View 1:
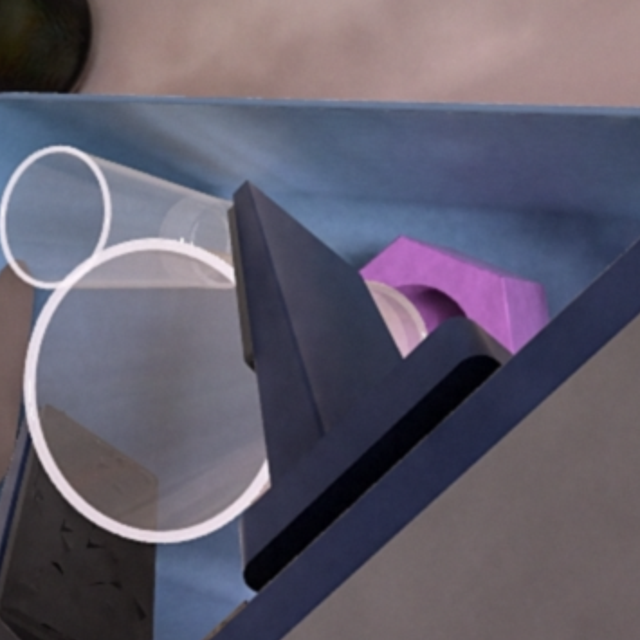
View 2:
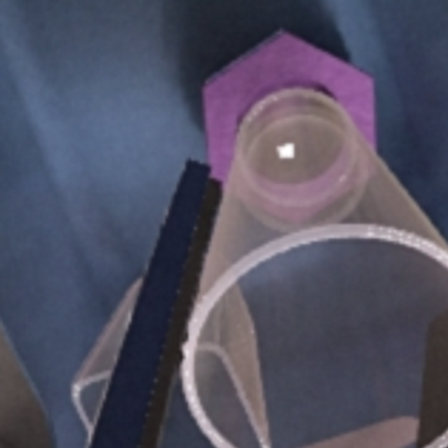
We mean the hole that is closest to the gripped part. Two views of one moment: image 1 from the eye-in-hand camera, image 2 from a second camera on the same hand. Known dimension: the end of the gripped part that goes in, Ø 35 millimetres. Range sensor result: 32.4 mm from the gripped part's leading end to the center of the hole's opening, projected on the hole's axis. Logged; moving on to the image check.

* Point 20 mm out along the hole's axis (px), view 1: (384, 349)
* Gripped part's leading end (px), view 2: (296, 147)
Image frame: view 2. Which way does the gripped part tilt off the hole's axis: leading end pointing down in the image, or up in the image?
Up
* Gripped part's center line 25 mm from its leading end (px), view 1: (328, 355)
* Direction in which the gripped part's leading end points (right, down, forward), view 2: [-0.09, -0.37, 0.92]
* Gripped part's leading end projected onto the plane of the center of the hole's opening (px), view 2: (290, 130)
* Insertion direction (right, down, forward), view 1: [0.47, 0.09, 0.88]
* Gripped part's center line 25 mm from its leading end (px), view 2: (303, 178)
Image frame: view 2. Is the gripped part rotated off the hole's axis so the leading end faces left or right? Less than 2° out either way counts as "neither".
neither
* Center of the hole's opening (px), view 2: (290, 130)
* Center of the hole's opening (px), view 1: (413, 349)
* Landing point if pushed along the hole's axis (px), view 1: (412, 348)
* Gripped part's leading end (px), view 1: (363, 349)
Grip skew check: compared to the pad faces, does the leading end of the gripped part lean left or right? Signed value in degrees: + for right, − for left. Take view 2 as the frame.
0.9
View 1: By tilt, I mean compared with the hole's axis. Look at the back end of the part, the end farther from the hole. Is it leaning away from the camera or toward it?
Toward it
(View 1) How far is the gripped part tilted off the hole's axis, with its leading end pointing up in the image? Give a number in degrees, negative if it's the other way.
3.1
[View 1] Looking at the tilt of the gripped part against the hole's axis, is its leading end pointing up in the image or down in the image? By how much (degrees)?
3.1° up
